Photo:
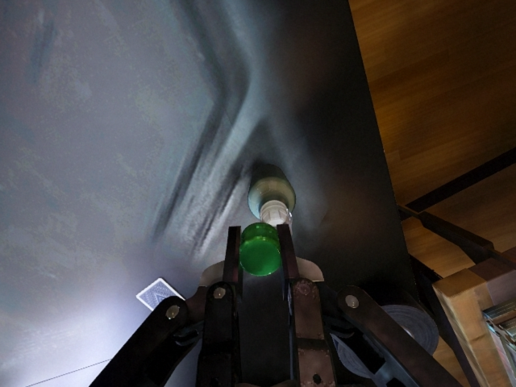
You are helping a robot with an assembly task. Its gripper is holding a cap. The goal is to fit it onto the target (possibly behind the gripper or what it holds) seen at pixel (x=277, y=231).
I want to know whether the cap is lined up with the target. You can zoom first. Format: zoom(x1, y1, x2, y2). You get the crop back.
zoom(200, 180, 300, 280)
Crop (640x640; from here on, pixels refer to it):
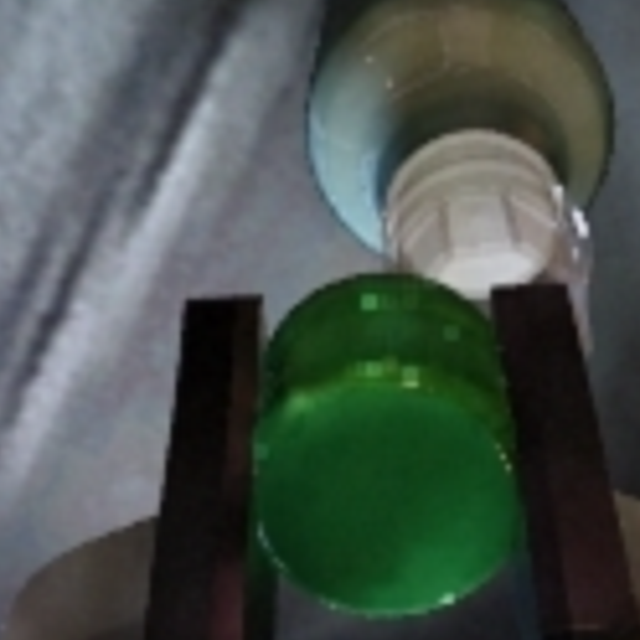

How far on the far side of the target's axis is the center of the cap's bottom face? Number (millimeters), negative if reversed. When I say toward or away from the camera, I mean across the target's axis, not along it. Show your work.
Leading end at (385, 385), target at (495, 330)
Gap along the axis ≈ 6.9 mm
Pushed straight on, it lands at (385, 352)
Its miss has a component of 13.9 px away from the camera
Scale that way ≈ 8.67 px/mm
Offset = 13.9 / 8.67 = 1.6 mm
=> 1.6

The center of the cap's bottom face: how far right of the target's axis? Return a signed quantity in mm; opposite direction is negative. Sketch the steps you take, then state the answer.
Leading end at (385, 385), target at (495, 330)
Gap along the axis ≈ 6.9 mm
Pushed straight on, it lands at (385, 352)
Its miss has a component of 111.5 px left
Scale that way ≈ 9.58 px/mm
Offset = 111.5 / 9.58 = 11.6 mm
=> -11.6

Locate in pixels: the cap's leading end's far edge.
(396, 496)

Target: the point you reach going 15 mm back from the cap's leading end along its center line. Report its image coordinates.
(386, 470)

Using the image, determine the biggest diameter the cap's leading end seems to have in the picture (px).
252 px

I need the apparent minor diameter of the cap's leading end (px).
225 px

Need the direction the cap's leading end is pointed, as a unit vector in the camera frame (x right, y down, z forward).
[0.01, -0.27, 0.96]

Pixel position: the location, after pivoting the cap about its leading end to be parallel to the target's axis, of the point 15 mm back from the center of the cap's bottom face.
(385, 471)

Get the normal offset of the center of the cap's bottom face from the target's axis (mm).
11.7 mm
